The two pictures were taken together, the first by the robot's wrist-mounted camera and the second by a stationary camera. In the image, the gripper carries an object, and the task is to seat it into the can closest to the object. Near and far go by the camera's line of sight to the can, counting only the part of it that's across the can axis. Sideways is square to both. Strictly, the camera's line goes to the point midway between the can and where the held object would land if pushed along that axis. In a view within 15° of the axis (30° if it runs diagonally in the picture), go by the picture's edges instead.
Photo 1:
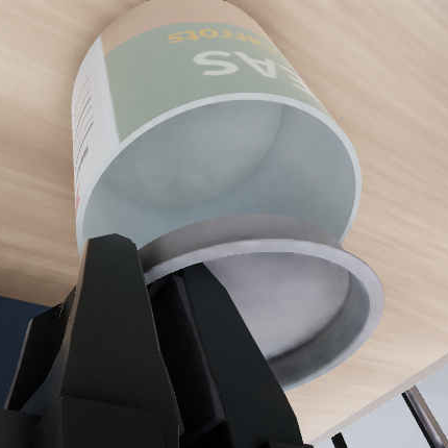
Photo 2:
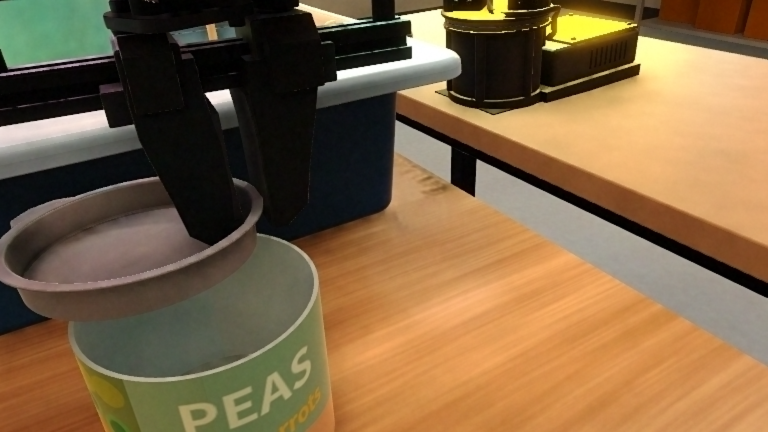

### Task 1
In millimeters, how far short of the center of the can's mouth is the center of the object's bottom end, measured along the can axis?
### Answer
7.5 mm
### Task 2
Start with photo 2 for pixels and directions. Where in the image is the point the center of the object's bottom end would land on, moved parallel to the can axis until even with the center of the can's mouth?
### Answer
[152, 278]
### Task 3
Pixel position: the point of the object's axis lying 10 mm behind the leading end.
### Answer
[136, 222]
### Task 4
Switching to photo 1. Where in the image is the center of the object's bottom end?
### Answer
[224, 307]
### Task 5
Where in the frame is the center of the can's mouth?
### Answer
[219, 233]
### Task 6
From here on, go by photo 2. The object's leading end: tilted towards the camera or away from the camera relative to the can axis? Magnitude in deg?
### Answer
towards, 5 degrees
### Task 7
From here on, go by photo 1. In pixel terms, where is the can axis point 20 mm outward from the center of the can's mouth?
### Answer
[243, 300]
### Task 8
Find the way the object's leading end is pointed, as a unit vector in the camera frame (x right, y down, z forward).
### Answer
[-0.10, -0.79, 0.60]
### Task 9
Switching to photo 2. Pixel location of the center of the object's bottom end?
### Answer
[145, 255]
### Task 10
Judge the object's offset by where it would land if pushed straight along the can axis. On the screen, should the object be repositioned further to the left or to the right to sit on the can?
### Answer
It should be repositioned further to the right.
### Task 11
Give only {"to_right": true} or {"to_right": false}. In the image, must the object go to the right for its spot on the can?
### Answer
{"to_right": true}
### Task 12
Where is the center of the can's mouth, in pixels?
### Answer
[198, 293]
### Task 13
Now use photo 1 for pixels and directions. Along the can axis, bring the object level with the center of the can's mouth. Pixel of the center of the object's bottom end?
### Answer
[217, 284]
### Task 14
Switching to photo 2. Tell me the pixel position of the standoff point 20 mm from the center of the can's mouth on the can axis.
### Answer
[183, 228]
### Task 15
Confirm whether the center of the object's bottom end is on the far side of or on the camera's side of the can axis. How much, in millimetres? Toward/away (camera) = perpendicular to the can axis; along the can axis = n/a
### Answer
far side, 13.3 mm
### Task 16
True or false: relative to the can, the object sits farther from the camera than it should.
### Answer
True
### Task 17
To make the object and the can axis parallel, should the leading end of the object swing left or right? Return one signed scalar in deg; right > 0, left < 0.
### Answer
0
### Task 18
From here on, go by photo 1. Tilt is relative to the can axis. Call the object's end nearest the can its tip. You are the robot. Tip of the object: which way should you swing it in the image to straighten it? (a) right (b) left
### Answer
b
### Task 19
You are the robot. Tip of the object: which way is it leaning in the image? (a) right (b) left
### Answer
a
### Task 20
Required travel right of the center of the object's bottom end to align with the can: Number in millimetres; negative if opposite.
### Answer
4.3
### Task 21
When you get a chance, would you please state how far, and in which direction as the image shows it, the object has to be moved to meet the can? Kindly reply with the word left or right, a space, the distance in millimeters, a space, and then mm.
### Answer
right 4.3 mm
